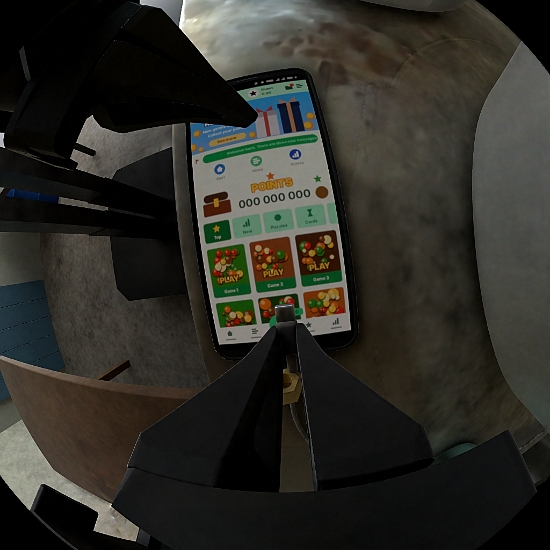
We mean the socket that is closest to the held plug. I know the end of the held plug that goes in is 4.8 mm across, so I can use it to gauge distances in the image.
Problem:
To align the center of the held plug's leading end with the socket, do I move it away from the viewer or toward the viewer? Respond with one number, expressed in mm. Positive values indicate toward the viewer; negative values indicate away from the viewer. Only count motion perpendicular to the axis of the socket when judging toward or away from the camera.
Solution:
3.2
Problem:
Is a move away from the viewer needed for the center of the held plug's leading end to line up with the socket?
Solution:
no
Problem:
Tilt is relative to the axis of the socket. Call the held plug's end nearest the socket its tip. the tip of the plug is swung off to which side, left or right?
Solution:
left
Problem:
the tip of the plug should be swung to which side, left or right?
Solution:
right
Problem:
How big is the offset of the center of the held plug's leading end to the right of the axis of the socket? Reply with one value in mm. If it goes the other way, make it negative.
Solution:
5.9
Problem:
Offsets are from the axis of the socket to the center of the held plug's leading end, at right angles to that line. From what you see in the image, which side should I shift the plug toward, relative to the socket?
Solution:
The left
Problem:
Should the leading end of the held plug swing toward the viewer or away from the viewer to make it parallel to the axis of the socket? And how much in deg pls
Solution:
away, 14°
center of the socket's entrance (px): (283, 380)
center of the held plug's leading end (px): (293, 370)
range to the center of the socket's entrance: 11.7 cm
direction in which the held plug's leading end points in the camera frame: [0.14, 0.92, 0.37]
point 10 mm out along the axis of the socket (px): (280, 371)
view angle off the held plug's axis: 45°
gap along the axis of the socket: 2.2 mm
